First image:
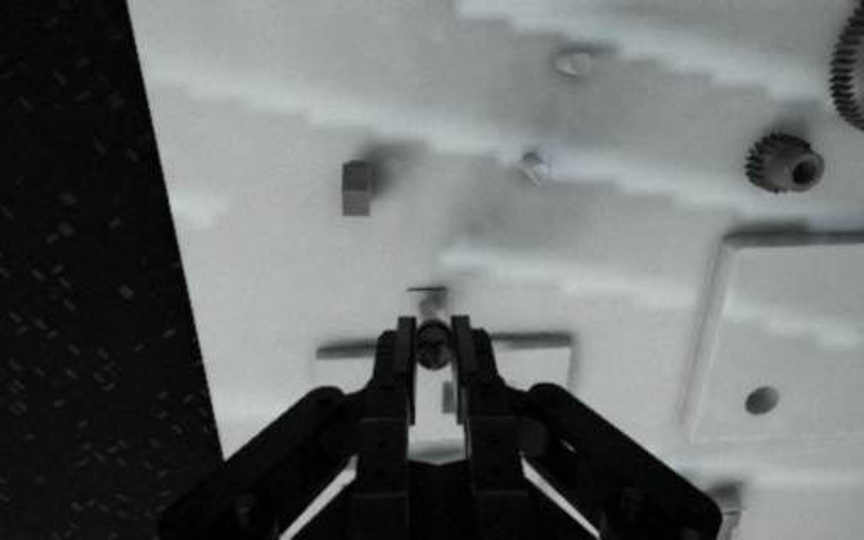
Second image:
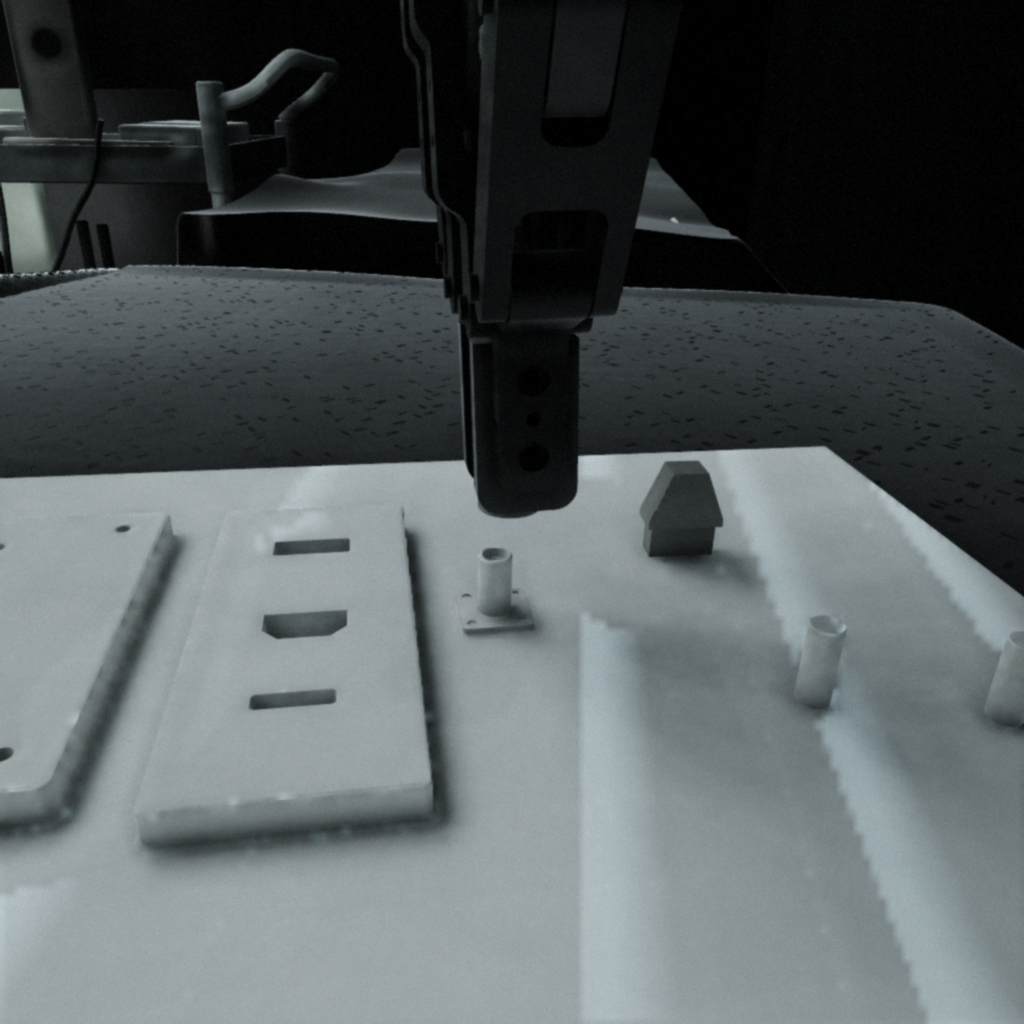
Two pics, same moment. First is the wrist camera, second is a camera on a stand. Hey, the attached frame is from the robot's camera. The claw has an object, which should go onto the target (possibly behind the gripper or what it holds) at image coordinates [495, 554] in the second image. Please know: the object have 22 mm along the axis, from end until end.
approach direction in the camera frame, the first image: [-0.08, -0.42, 0.91]
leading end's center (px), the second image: (509,507)
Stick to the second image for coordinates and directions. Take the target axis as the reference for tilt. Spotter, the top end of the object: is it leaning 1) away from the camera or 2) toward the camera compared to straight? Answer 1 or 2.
1
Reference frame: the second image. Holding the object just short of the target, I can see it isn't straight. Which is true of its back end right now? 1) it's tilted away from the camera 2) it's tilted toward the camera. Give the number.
1
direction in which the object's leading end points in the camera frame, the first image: [-0.01, -0.42, 0.91]
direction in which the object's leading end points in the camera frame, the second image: [-0.01, 0.93, 0.37]
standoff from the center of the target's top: 13 mm
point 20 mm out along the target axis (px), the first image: (433,351)
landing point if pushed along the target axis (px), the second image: (508,554)
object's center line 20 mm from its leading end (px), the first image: (434,363)
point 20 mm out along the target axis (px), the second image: (496,477)
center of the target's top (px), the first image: (429,325)
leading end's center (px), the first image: (433,334)
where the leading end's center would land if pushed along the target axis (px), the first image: (430,318)
